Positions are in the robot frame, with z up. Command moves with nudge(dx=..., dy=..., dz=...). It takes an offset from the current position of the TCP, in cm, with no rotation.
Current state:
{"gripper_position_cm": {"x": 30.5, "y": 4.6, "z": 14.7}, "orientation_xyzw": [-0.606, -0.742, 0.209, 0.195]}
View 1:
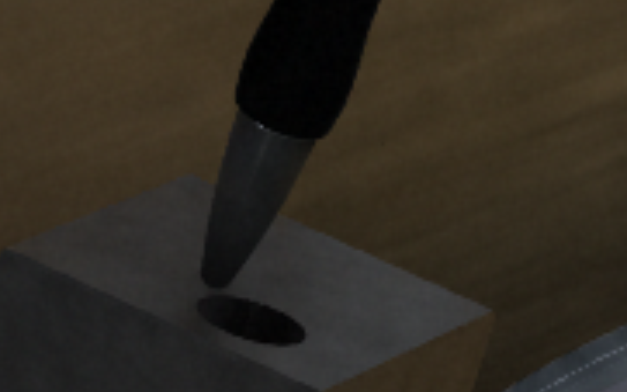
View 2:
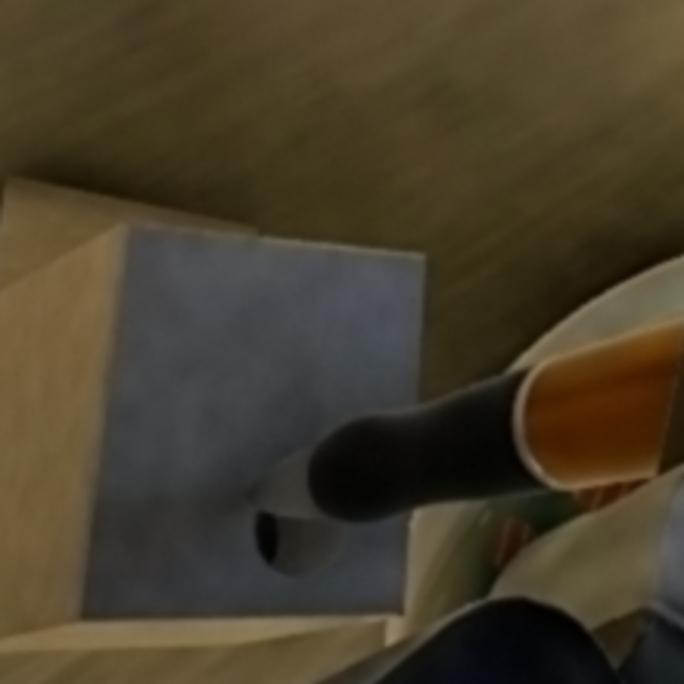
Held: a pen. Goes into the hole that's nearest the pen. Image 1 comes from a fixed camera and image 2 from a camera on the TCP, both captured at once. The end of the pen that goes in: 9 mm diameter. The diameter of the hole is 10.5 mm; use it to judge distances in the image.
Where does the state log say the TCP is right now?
{"x": 30.5, "y": 4.6, "z": 14.7}
